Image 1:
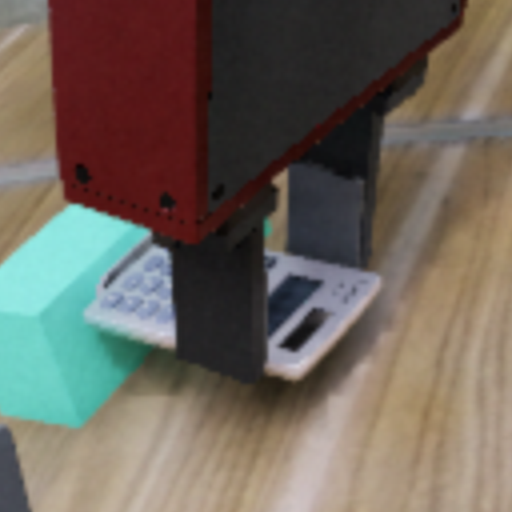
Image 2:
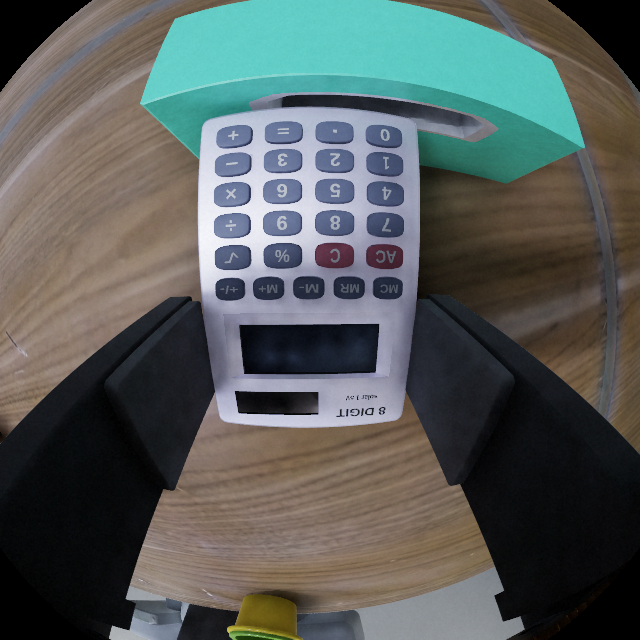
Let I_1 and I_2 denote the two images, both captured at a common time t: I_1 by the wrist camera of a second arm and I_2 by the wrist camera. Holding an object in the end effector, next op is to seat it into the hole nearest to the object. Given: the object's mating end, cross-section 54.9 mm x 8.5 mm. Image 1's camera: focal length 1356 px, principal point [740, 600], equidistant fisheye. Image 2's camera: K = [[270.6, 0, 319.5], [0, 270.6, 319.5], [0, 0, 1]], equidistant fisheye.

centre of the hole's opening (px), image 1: [156, 249]
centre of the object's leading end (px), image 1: [127, 276]
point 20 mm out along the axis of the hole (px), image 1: [199, 252]
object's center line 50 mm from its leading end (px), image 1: [247, 304]
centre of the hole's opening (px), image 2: [381, 111]
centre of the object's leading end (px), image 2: [309, 111]
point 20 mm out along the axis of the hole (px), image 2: [386, 176]
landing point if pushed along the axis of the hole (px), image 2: [309, 106]
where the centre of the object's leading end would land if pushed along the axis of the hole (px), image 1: [123, 276]
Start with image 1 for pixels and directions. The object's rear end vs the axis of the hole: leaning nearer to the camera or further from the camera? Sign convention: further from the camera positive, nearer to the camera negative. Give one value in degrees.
5
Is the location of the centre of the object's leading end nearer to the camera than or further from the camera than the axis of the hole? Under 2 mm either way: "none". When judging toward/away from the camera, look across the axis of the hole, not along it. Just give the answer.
nearer
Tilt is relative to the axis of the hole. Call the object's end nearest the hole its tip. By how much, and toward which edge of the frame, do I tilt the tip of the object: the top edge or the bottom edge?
6° toward the bottom edge
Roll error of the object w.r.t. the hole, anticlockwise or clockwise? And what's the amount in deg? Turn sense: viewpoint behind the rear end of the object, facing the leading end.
clockwise, 2 degrees
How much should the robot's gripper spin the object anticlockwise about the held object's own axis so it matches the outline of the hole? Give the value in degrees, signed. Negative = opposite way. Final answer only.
2
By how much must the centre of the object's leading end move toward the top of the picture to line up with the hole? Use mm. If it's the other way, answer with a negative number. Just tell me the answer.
10.3
